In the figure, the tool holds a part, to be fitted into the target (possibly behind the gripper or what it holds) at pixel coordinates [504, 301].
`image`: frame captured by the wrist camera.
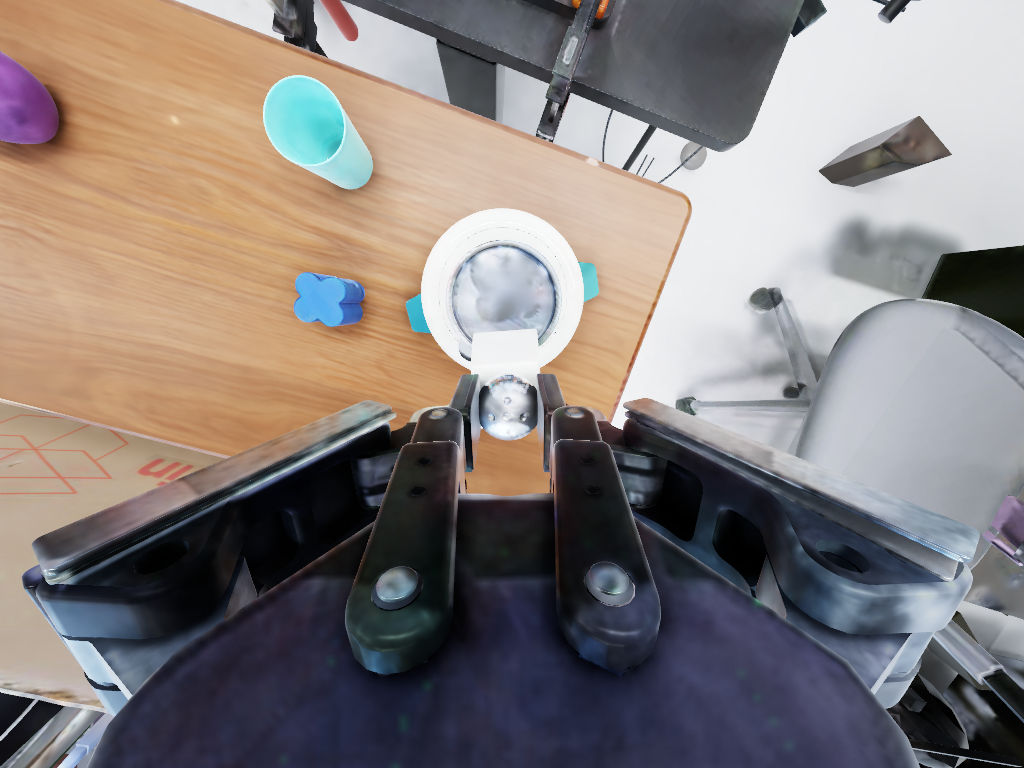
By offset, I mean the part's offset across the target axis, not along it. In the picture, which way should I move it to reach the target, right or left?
left
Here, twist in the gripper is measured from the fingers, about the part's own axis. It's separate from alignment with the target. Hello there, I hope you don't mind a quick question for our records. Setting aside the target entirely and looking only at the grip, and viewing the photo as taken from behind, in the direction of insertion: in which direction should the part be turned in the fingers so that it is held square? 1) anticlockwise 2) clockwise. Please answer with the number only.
2
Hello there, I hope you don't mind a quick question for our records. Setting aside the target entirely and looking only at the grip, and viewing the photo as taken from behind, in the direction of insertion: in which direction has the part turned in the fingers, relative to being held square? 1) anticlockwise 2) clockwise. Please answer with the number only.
1
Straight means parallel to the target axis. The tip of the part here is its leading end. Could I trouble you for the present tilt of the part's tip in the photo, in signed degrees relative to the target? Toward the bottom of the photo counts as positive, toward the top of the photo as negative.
-7°
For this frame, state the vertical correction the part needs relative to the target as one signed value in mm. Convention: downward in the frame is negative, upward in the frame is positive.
+32.8 mm
